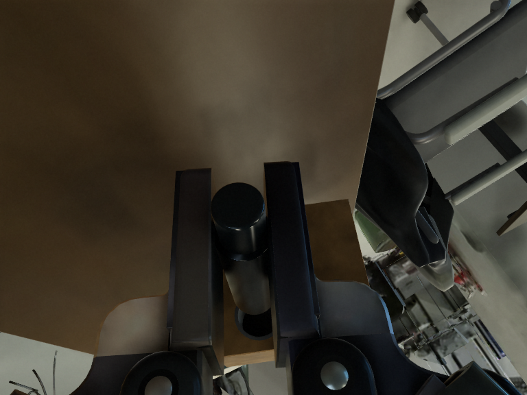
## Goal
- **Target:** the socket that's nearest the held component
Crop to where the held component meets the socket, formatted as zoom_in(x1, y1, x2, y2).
zoom_in(190, 230, 340, 380)
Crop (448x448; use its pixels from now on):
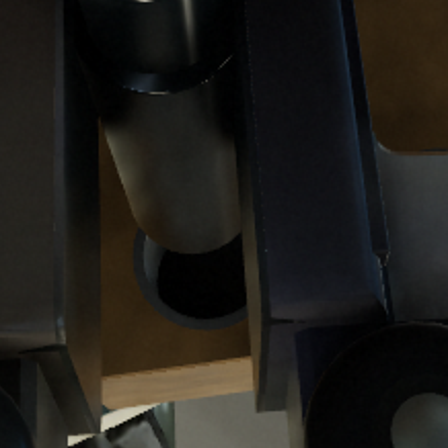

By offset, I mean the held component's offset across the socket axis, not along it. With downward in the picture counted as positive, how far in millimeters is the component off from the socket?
-2 mm

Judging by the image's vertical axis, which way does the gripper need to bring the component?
Down

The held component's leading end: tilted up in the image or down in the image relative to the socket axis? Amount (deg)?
down, 1 degree

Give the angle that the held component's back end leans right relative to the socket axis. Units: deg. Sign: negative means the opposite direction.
1
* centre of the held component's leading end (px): (192, 191)
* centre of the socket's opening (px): (206, 253)
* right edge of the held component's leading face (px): (256, 190)
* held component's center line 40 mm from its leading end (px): (160, 23)
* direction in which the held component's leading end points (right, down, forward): [0.04, 0.48, 0.88]
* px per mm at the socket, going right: 9.4
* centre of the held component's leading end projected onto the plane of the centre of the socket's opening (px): (205, 233)
